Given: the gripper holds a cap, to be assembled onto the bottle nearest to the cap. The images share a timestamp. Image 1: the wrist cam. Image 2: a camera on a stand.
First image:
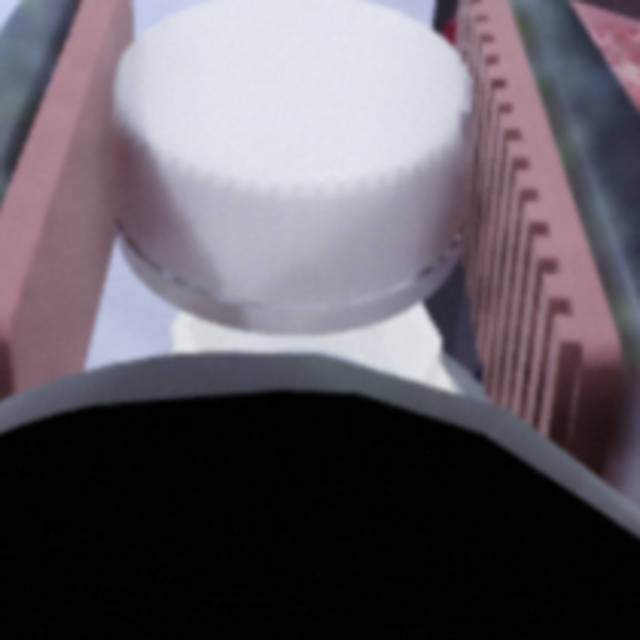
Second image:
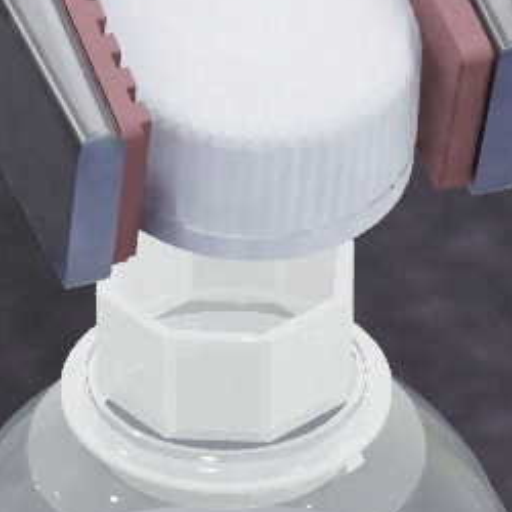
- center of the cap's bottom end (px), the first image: (287, 217)
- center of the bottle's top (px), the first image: (305, 333)
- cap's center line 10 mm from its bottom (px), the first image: (290, 123)
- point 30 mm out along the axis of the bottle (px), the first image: (310, 98)
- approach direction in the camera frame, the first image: [0.05, 0.72, 0.69]
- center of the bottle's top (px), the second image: (225, 266)
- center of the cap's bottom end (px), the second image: (248, 144)
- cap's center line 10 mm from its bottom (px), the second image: (253, 64)
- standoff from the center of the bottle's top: 14.2 mm
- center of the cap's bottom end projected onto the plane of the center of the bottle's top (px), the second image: (248, 271)
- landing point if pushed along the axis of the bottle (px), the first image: (287, 319)

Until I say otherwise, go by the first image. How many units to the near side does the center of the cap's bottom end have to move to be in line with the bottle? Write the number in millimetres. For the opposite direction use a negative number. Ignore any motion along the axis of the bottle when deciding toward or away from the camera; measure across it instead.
1.6

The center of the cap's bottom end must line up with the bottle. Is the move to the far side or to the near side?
near side

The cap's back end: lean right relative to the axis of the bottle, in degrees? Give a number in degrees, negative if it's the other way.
1

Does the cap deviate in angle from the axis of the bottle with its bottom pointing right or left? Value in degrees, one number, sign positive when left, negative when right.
1

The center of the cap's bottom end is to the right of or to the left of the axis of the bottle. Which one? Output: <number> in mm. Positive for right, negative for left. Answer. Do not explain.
-1.7

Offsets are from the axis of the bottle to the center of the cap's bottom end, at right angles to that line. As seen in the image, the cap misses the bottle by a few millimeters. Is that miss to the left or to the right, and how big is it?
To the left, 1.7 mm

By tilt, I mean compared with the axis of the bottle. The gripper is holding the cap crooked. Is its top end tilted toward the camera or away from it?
away
